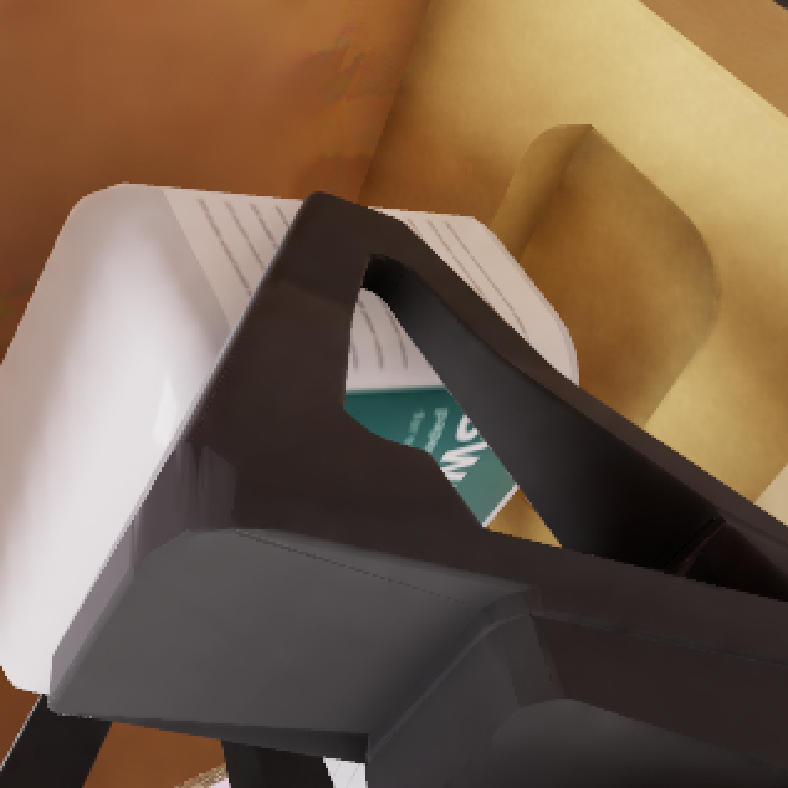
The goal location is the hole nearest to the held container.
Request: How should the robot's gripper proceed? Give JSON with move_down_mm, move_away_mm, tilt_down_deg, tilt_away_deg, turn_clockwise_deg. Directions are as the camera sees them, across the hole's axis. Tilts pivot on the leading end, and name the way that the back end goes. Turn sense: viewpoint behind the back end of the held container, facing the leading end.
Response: {"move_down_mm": -7.2, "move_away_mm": -14.0, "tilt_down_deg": 9, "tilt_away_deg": 9, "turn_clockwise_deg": -1}
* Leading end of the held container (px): (419, 416)
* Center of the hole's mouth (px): (555, 329)
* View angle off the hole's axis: 47°
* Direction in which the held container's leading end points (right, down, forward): [0.77, 0.09, 0.63]
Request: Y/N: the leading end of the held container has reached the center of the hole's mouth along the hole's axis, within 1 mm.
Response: No
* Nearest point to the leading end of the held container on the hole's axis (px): (457, 355)
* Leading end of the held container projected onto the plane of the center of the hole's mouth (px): (514, 387)
